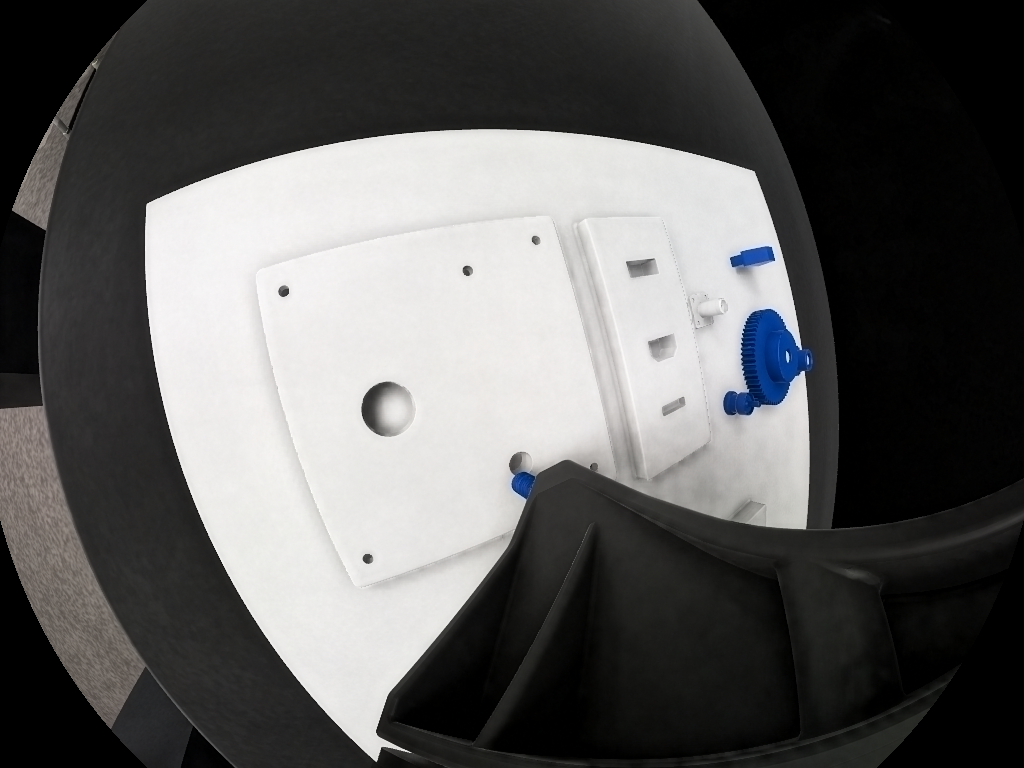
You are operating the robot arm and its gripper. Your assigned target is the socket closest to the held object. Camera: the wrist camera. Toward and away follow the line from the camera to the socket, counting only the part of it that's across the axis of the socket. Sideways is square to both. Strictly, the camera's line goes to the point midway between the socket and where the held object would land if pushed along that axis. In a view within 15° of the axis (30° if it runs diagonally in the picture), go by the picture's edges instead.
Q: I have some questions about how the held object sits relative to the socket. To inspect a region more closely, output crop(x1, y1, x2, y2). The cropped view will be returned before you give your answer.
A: crop(470, 420, 570, 520)
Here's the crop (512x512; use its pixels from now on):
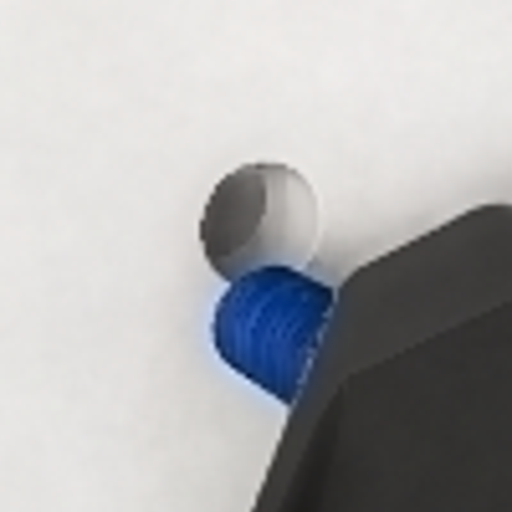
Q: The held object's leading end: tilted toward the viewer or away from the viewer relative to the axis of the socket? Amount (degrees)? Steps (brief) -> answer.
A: Leading end at [265, 319]
10 mm back along its center line: [330, 359]
If it were straight, that would be at [330, 357]
The difference has a component of 1.8 px away from the viewer
At about 13.51 px/mm, that's 1.8 / 13.51 = 0.1 mm
Its back end leans asin(0.1 / 10) = 1° that way, so its leading end points toward the viewer
Answer: 1° toward
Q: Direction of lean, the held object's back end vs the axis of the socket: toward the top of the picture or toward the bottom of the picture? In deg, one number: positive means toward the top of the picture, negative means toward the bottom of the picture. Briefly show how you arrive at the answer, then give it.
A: Leading end at [265, 319]
10 mm back along its center line: [330, 359]
If it were straight, that would be at [330, 357]
The difference has a component of 2.0 px toward the bottom of the picture
At about 15.66 px/mm, that's 2.0 / 15.66 = 0.1 mm
Its back end leans asin(0.1 / 10) = 1° that way, so its leading end points toward the top of the picture
Answer: -1
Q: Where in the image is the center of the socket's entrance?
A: [263, 226]
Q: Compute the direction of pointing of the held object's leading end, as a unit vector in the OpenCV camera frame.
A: [-0.39, -0.01, 0.92]
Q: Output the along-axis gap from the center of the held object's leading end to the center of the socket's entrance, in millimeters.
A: 2.5
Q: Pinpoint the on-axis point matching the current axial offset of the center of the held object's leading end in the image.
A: [278, 233]
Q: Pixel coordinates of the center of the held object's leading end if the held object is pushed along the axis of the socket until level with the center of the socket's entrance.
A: [250, 311]
